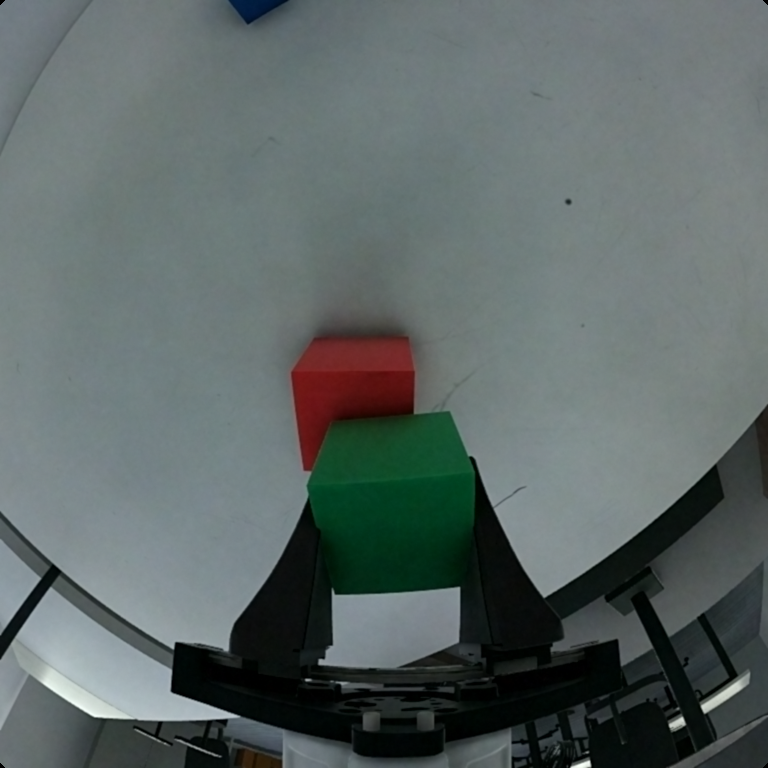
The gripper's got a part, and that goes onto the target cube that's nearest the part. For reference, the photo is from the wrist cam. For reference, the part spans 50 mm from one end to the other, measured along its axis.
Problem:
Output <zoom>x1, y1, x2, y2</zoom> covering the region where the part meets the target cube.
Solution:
<zoom>210, 290, 560, 640</zoom>
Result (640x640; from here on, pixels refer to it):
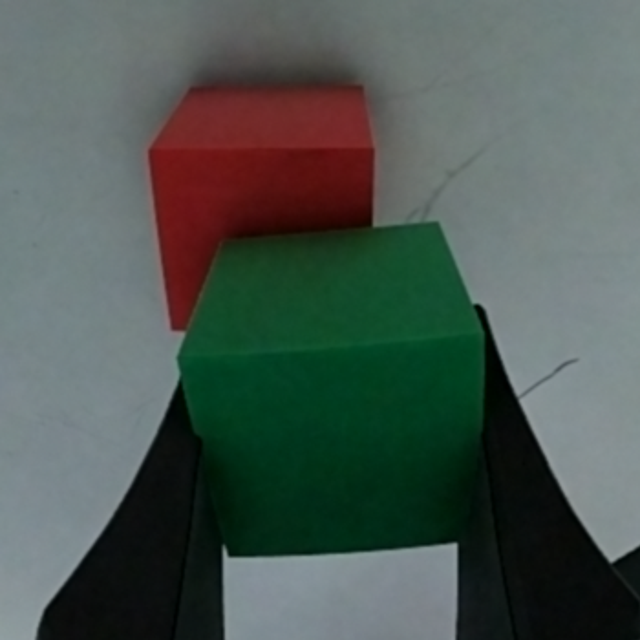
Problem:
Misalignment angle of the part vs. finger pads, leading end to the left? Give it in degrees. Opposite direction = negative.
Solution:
0
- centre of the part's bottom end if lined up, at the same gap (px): (262, 257)
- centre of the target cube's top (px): (263, 248)
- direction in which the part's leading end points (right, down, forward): [0.02, -0.29, 0.96]
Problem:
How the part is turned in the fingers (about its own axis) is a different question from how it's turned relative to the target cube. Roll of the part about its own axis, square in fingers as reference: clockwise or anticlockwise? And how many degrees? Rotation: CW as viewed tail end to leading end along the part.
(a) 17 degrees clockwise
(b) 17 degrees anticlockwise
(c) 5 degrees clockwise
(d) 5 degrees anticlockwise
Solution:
d
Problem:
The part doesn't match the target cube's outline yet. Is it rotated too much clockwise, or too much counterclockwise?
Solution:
It's rotated too much counterclockwise.
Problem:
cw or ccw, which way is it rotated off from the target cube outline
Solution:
ccw
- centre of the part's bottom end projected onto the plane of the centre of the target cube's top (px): (339, 316)
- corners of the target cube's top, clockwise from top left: (145, 148), (376, 147), (370, 335), (170, 332)
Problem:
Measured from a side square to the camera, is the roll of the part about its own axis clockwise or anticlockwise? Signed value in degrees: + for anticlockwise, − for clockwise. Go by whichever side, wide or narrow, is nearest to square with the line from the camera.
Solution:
4
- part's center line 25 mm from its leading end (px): (340, 384)
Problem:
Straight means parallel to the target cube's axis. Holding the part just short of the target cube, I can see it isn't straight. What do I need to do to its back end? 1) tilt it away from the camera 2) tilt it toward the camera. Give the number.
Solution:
1
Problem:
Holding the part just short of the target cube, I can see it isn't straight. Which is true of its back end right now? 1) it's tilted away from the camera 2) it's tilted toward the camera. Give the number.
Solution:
2
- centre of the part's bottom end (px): (339, 325)
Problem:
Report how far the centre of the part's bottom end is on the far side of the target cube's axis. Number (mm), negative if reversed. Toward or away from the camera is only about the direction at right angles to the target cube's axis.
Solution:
17.6
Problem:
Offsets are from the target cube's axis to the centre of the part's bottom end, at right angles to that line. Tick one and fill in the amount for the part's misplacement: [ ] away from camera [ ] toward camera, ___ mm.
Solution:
Away from camera, 17.6 mm
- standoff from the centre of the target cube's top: 3.9 mm
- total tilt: 6 degrees
